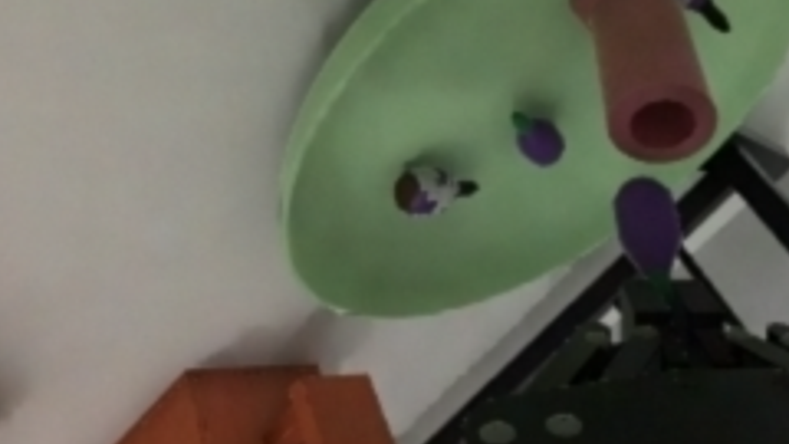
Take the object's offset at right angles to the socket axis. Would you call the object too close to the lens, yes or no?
No
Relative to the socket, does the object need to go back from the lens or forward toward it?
Forward toward the lens, 9.0 mm.
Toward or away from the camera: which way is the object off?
Away from the camera
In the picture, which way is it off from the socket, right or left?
left
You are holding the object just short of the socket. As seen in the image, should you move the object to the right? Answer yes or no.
Yes
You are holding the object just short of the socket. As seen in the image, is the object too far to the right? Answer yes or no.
No
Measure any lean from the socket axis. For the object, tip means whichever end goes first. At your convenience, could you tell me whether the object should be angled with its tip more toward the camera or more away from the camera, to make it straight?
Away
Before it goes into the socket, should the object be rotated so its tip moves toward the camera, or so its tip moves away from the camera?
It should be rotated so its tip moves away from the camera.
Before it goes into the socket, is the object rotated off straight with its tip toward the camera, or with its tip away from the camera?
It's rotated with its tip toward the camera.
